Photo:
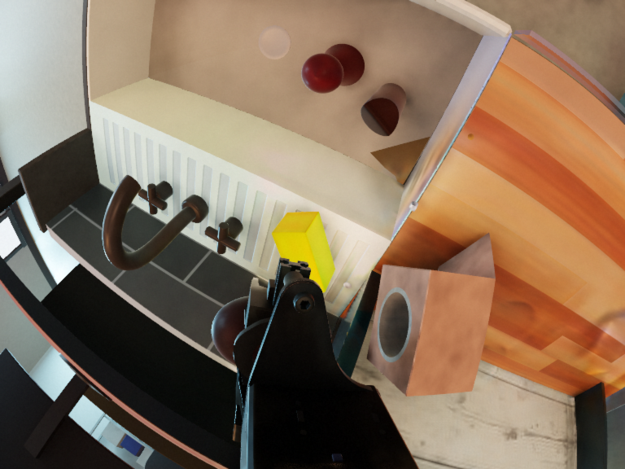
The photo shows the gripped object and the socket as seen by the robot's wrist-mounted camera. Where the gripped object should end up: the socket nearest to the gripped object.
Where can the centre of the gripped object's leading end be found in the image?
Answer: (330, 335)

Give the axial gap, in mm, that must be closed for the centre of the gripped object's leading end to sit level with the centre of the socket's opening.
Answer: 42.6 mm

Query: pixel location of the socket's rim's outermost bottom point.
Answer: (389, 357)

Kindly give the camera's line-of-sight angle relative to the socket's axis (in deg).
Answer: 63.6 deg

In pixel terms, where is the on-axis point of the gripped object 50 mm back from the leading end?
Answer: (234, 331)

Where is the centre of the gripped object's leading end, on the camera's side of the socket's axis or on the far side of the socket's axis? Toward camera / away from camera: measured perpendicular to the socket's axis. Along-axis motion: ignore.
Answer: Camera's side

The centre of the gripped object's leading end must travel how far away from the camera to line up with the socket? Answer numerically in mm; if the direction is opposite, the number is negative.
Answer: +13.9

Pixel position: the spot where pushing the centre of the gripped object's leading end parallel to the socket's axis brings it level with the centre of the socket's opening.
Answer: (402, 340)

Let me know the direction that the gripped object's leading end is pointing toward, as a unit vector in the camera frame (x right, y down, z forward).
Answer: [0.98, 0.09, 0.18]

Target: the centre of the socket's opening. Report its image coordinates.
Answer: (392, 324)

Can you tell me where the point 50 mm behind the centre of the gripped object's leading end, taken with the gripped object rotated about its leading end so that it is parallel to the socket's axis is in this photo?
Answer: (235, 323)

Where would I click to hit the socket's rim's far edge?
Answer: (379, 324)

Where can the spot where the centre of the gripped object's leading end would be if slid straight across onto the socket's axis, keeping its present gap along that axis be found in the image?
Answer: (326, 318)
